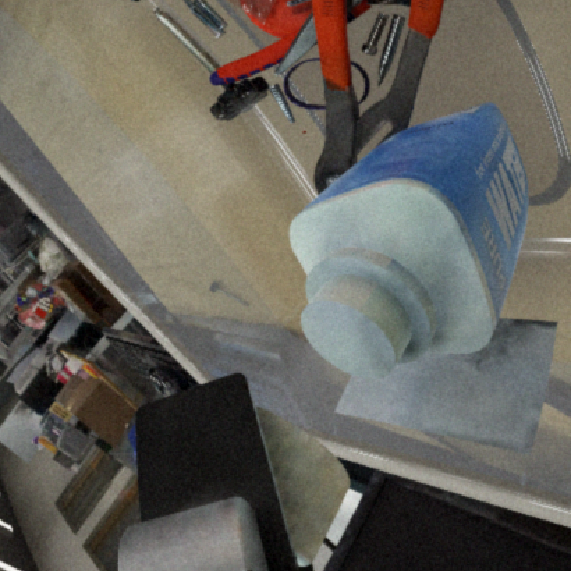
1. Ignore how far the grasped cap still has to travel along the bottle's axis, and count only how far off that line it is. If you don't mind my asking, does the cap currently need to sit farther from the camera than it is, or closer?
closer
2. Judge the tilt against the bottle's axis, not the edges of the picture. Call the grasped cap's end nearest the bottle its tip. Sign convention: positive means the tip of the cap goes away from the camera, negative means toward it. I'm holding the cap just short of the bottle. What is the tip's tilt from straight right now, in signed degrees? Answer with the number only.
4
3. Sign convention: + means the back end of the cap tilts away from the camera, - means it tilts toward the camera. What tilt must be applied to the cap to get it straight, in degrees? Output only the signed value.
+4
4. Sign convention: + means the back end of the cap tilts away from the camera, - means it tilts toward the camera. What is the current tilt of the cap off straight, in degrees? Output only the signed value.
-4
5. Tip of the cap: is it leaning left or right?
Left.
